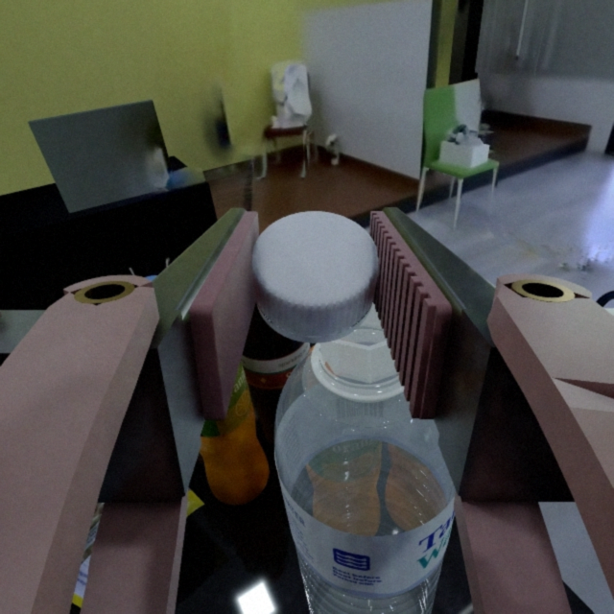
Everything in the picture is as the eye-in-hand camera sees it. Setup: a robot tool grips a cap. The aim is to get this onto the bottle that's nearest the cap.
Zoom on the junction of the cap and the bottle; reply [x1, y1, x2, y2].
[150, 160, 430, 440]
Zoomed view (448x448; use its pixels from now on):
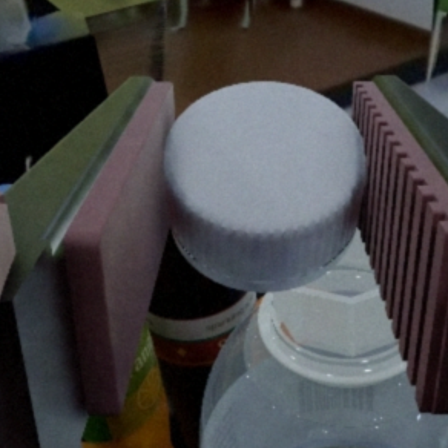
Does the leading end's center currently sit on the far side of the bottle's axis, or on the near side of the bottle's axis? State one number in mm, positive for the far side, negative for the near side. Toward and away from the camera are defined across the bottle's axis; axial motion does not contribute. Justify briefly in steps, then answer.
Leading end at (263, 211), bottle at (344, 252)
Gap along the axis ≈ 8.1 mm
Pushed straight on, it lands at (267, 250)
Its miss has a component of 5.9 px to the far side
Scale that way ≈ 3.65 px/mm
Offset = 5.9 / 3.65 = 1.6 mm
Answer: 1.6
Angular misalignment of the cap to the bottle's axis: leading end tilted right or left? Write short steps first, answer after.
Leading end at (263, 211)
10 mm back along its center line: (264, 171)
If it were straight, that would be at (258, 157)
The difference has a component of 6.0 px right
At about 6.59 px/mm, that's 6.0 / 6.59 = 0.9 mm
Its rear end leans asin(0.9 / 10) = 5° that way, so its leading end points left
Answer: left
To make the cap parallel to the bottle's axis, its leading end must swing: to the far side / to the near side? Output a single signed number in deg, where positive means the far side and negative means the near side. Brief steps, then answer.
If it were straight, the cap would be seen about 56° from end-on
It's seen about 37° from end-on
Its rear end leans 56 - 37 = 19° to the near side, so its leading end points to the far side
Answer: -19
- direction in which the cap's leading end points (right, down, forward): [0.01, 0.57, 0.82]
